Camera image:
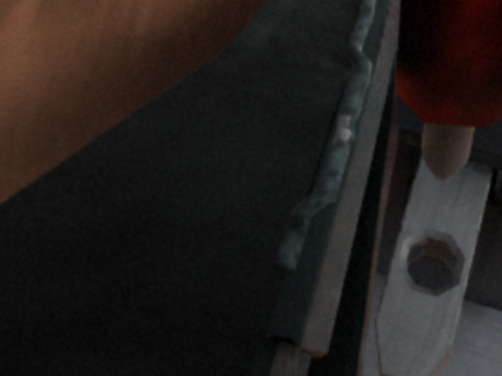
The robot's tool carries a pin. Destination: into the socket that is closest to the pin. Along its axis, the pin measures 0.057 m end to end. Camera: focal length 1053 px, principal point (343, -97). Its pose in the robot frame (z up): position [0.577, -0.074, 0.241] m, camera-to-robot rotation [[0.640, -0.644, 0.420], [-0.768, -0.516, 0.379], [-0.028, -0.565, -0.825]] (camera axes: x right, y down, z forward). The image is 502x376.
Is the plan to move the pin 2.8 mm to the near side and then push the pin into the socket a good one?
No. Swing the pin's tail end 3° to the near side, pivoting on its leading end. Then make that move, and slide it straight in.
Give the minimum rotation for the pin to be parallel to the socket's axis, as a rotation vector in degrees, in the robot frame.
[2, -3, 0]
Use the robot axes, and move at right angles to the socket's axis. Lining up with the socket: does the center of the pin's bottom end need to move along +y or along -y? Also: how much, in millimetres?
-y, 1.6 mm
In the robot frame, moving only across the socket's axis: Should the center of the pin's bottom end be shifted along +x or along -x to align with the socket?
-x
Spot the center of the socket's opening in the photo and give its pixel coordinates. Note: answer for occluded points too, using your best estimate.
(431, 261)
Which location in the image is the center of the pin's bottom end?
(442, 171)
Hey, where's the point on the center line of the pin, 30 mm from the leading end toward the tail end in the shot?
(460, 46)
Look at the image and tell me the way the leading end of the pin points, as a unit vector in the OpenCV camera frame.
[0.01, 0.61, 0.79]
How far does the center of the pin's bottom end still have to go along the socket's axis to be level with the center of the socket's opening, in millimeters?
28.3 mm
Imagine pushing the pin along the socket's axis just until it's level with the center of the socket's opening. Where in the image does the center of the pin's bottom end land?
(432, 241)
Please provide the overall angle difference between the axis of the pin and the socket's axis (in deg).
3°
